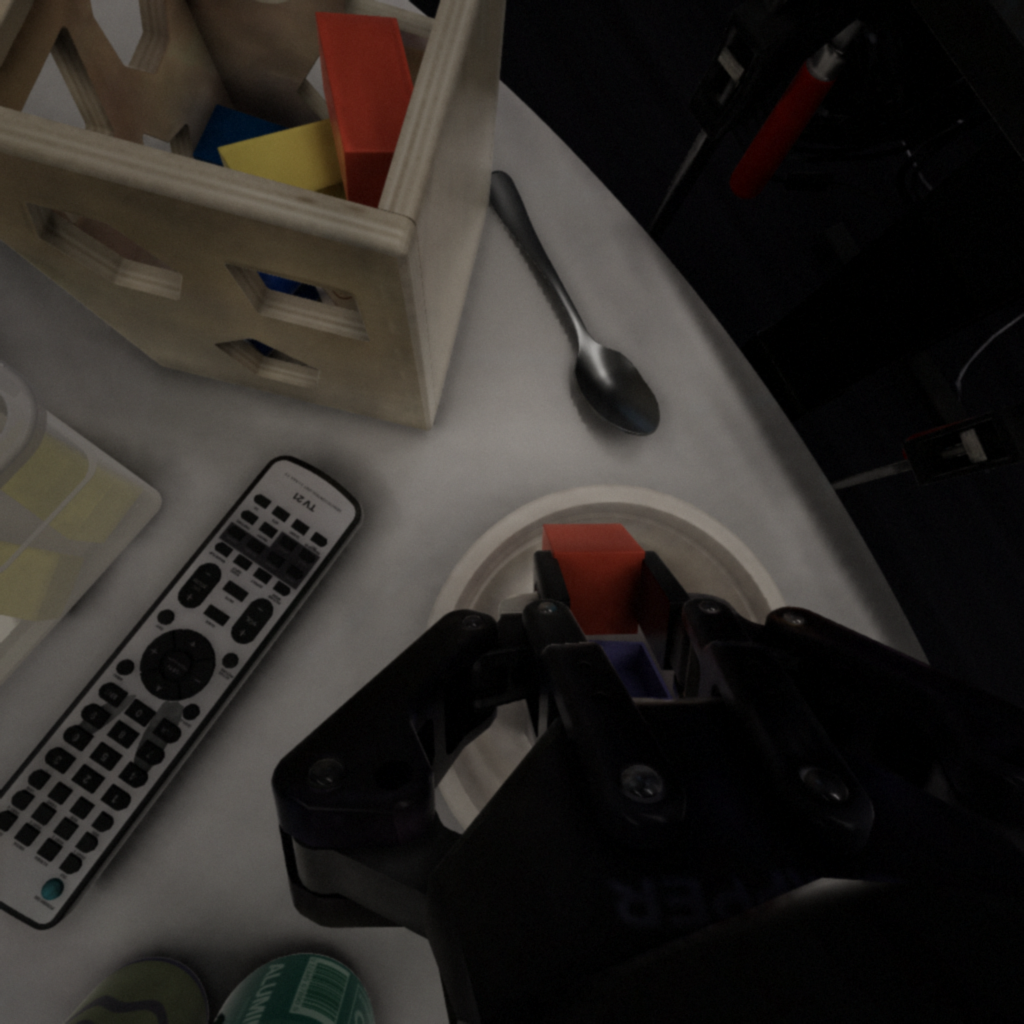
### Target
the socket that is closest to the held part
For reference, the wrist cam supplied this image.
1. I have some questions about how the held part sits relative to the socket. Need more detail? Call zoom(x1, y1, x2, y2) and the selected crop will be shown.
zoom(480, 470, 760, 750)
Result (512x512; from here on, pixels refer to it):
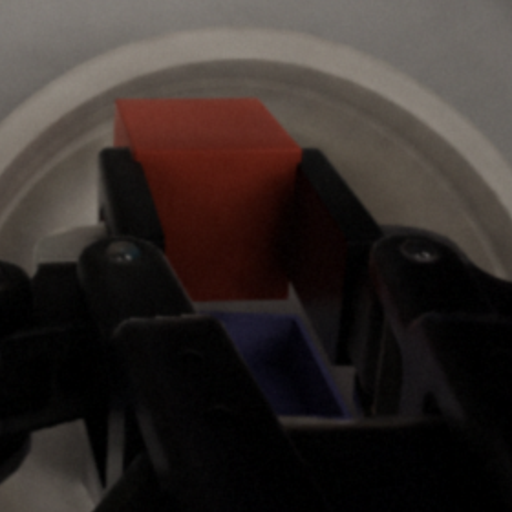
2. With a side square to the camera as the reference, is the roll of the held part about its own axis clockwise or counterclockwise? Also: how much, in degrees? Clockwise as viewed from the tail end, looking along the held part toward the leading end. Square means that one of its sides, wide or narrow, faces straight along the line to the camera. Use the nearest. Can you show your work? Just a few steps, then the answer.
Across its leading end, its midline runs from (118, 266) to (267, 263)
Square to the camera, that would run from (118, 258) to (270, 270)
So it's rolled about 13° counterclockwise
Answer: Counterclockwise, 13 degrees
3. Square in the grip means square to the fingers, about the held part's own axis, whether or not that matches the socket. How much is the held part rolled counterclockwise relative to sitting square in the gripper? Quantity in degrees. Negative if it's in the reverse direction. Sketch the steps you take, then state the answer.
Across its leading end, its midline runs from (118, 266) to (267, 263)
Square in the fingers, that would run from (118, 265) to (267, 263)
So it's rolled about 1° counterclockwise
Answer: 1
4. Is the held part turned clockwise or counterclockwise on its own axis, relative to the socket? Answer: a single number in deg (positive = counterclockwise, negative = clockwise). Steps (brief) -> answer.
Across its leading end, its midline runs from (118, 266) to (267, 263)
Matched to the socket, that would run from (118, 266) to (266, 262)
So it's rolled about 1° clockwise
Answer: -1
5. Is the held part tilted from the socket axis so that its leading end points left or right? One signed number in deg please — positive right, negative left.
6
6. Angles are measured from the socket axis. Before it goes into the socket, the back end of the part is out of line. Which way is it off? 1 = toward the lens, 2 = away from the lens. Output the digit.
2
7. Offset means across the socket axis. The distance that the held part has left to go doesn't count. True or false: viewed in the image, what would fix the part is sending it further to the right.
True
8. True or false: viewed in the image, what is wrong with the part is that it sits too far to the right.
False
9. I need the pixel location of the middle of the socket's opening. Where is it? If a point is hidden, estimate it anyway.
(244, 361)
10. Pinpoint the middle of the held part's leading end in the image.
(193, 264)
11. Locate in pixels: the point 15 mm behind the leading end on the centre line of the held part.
(196, 193)
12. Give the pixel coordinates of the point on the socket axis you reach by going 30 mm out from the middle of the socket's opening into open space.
(271, 230)
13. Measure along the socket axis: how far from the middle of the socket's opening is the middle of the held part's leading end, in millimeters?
19.8 mm
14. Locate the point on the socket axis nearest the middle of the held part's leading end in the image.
(261, 277)
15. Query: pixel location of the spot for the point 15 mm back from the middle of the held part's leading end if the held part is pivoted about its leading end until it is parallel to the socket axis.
(204, 196)
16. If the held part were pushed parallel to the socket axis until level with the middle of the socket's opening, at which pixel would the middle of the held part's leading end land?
(179, 348)
